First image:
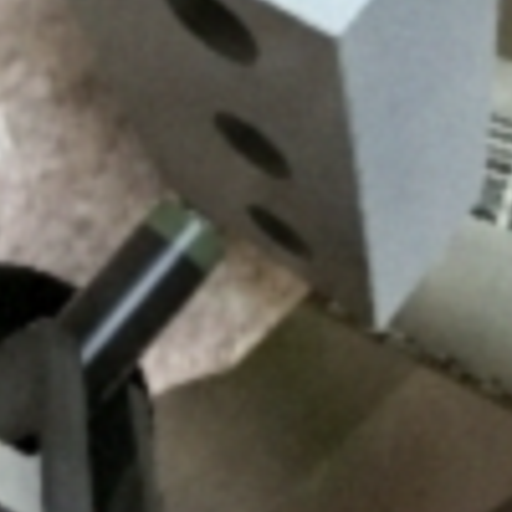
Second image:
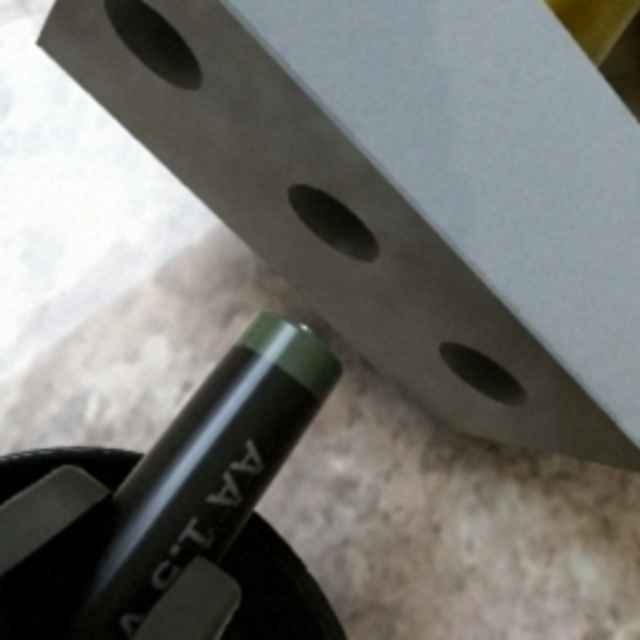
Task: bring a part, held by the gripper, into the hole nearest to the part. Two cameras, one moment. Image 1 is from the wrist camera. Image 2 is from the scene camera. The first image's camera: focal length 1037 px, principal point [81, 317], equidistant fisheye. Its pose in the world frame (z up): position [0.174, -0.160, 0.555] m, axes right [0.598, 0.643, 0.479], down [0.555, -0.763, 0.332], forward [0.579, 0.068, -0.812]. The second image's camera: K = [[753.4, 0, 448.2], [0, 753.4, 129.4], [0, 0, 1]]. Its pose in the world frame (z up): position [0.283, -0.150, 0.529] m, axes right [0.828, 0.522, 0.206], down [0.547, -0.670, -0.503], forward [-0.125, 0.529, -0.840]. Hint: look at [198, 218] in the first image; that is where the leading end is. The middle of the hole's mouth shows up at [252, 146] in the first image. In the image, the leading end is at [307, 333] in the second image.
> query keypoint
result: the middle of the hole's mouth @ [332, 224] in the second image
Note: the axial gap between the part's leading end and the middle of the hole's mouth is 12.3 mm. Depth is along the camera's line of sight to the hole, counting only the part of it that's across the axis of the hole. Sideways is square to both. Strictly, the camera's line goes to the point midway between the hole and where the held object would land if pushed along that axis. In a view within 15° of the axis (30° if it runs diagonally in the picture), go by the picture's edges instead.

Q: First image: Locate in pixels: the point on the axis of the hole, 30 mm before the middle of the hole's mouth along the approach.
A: [126, 296]
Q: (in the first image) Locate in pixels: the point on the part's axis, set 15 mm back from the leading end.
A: [138, 291]
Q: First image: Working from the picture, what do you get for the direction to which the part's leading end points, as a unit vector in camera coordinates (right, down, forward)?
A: [0.64, -0.77, 0.03]
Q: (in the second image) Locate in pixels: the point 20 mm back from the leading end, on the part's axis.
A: [206, 474]
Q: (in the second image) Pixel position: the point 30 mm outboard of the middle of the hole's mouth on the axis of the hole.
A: [174, 417]
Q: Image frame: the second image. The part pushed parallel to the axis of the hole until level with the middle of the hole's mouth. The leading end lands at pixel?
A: [361, 263]
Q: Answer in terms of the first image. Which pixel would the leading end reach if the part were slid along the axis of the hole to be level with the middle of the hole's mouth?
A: [246, 161]
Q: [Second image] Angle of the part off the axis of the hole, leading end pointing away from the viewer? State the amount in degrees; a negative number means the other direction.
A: -1
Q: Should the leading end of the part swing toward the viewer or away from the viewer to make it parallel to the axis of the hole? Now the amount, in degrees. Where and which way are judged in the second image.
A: 1 deg away
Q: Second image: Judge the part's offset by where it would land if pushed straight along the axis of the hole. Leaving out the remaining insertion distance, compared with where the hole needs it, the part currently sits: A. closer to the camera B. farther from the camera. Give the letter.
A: B
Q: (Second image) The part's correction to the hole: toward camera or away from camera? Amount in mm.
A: Toward camera, 5.1 mm.
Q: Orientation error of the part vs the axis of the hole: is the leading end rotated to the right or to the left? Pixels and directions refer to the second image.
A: Left
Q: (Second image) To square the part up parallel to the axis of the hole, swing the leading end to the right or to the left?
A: Right
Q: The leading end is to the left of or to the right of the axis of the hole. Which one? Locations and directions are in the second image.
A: Right
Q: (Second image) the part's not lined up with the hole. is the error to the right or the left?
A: to the right
